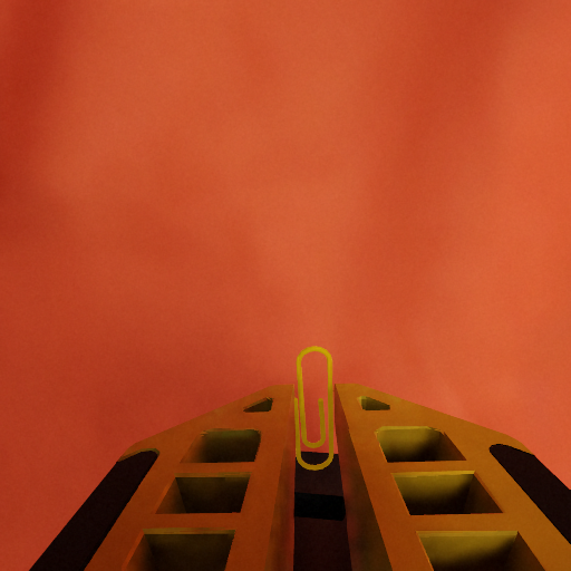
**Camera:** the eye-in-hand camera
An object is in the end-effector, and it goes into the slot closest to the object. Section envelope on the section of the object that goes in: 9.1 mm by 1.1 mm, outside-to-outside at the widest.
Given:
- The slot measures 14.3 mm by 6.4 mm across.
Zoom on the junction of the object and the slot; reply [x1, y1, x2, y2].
[230, 330, 440, 540]
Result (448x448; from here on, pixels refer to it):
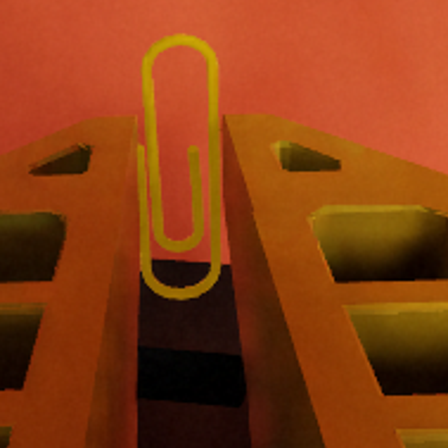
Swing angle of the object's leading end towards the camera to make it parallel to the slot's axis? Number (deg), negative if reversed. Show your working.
If it were straight, the object would be seen about 34° from end-on
It's seen about 42° from end-on
Its tail end leans 42 - 34 = 8° away from the camera, so its leading end points towards the camera
So: -8
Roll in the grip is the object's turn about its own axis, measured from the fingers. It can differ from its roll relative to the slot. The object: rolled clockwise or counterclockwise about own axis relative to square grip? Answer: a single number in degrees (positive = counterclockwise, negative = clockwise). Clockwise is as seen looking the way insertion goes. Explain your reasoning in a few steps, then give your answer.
Across its leading end, its midline runs from (153, 299) to (211, 295)
Square in the fingers, that would run from (153, 298) to (211, 296)
So it's rolled about 2° counterclockwise
So: 2
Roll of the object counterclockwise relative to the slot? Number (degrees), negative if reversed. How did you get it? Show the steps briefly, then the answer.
Across its leading end, its midline runs from (153, 299) to (211, 295)
Matched to the slot, that would run from (153, 295) to (211, 299)
So it's rolled about 9° counterclockwise
So: 9
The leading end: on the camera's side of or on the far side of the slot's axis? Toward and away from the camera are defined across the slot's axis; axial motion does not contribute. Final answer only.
far side
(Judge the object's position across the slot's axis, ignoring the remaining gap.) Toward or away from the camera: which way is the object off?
Away from the camera
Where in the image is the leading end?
(182, 297)
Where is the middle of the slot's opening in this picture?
(186, 375)
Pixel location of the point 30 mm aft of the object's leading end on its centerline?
(170, 77)
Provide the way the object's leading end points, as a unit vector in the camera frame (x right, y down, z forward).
[0.07, 0.91, 0.41]
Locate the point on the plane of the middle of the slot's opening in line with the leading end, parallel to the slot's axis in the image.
(185, 360)
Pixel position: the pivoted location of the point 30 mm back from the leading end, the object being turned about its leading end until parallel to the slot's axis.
(172, 105)
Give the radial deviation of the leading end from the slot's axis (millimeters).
1.9 mm
